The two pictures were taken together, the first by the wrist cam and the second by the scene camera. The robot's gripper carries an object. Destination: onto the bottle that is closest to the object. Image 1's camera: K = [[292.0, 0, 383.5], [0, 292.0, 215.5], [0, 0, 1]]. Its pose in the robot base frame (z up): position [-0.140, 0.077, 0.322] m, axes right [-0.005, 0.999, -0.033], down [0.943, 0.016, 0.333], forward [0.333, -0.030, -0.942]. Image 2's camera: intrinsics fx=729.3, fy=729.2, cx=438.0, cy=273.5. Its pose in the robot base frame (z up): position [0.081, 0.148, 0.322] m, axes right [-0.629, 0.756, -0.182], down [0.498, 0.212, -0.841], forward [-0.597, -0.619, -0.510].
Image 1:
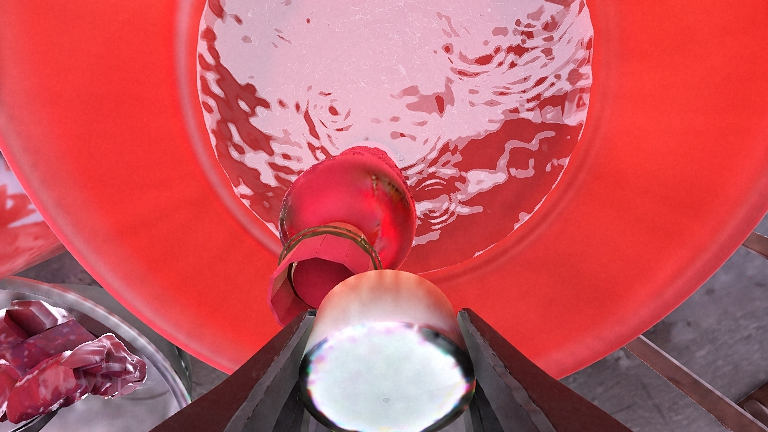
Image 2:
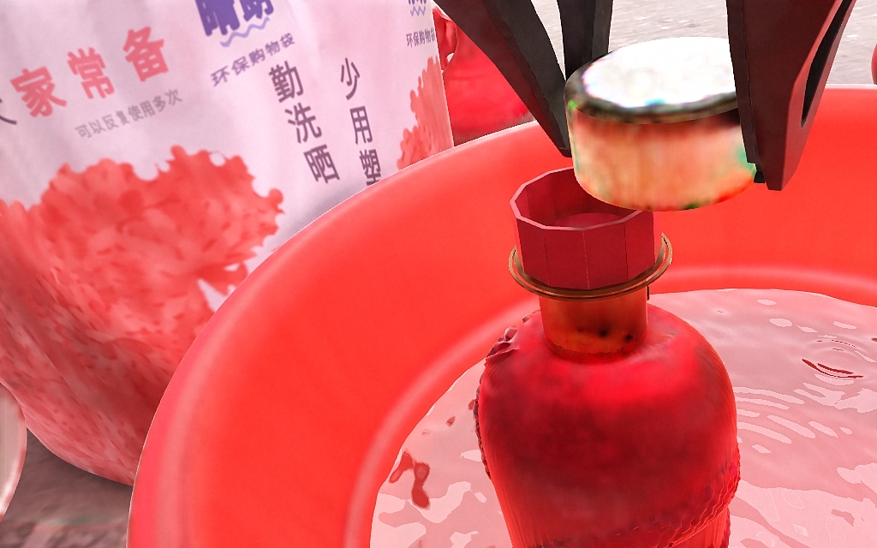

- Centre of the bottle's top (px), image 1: (320,302)
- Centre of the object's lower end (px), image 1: (385,326)
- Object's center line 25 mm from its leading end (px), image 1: (385,401)
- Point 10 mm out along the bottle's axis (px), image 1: (313,320)
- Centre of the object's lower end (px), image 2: (669,162)
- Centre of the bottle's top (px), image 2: (582,194)
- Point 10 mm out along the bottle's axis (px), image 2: (579,160)
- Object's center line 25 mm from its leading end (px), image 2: (666,63)
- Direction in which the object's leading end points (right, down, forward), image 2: [0.21, 0.79, 0.57]
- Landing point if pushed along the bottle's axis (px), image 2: (670,207)
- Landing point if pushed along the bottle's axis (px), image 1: (386,303)

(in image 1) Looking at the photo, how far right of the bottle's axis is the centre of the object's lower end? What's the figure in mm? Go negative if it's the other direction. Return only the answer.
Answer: 24.1

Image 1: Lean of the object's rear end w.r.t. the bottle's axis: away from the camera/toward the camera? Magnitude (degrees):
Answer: Away, 4°

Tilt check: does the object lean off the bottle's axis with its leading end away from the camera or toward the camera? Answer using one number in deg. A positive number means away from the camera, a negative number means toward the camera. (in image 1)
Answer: -4

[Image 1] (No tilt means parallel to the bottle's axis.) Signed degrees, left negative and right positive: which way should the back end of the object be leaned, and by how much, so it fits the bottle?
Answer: -3°

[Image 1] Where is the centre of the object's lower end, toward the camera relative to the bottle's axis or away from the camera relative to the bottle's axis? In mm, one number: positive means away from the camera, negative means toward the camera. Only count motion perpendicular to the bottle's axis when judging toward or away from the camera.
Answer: -5.6

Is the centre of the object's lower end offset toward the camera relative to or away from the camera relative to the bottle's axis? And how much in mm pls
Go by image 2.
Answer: Toward, 11.6 mm

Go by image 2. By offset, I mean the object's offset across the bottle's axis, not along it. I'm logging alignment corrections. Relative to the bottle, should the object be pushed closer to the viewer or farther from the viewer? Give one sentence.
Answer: It should be pushed farther from the viewer.
